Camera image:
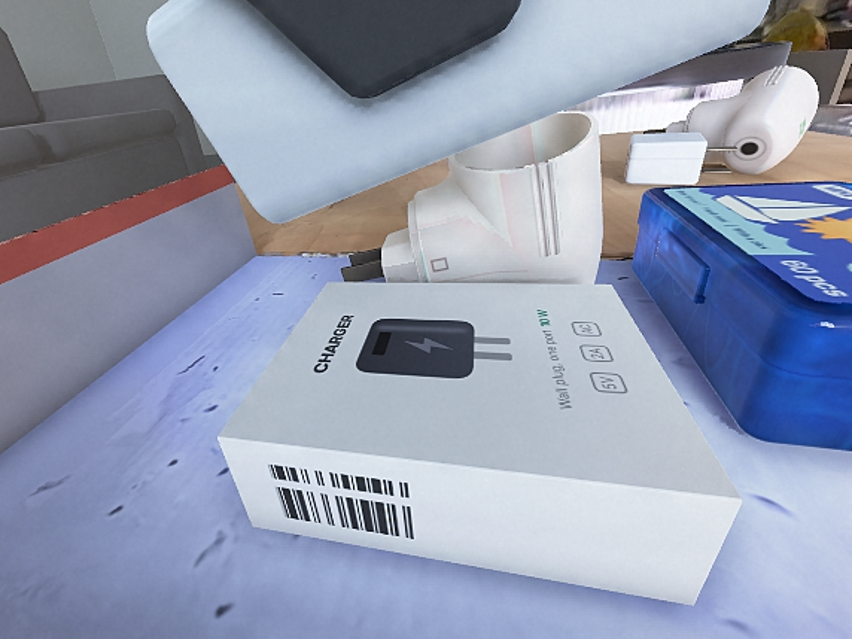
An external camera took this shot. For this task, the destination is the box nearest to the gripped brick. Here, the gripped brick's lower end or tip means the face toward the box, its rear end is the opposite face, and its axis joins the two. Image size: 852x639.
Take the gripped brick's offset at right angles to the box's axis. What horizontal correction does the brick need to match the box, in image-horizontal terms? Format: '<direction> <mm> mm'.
left 3 mm
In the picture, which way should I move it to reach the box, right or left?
left
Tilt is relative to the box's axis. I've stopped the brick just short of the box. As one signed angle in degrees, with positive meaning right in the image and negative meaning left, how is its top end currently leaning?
-18.5°
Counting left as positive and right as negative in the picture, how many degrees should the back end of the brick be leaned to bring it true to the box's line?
-18.5°
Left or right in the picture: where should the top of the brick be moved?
Right
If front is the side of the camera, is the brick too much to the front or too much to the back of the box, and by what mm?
Too much to the front, 7 mm.
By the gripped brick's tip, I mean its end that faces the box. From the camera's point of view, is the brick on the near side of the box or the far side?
The near side.
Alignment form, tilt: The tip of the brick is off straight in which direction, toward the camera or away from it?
The tip is off straight by 7.0° away from the camera.
